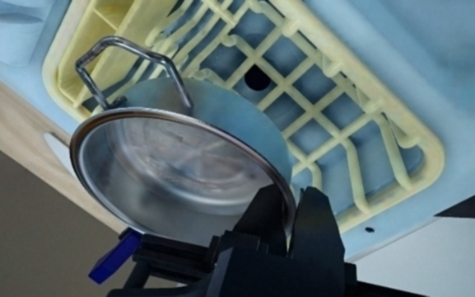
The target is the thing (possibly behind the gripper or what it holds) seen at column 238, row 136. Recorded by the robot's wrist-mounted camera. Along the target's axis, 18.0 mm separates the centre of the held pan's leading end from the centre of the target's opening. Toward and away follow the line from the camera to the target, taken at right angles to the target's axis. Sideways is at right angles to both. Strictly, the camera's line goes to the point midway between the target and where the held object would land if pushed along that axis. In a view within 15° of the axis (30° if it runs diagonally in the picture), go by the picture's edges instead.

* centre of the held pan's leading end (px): (199,149)
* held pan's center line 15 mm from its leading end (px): (190,172)
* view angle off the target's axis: 33°
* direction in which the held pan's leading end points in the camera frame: [0.26, -0.72, 0.65]
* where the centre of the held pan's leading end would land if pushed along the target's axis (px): (210,131)
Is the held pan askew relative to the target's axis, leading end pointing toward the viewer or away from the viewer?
toward
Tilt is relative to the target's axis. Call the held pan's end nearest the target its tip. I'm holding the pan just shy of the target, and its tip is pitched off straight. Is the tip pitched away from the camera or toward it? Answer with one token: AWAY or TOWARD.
TOWARD
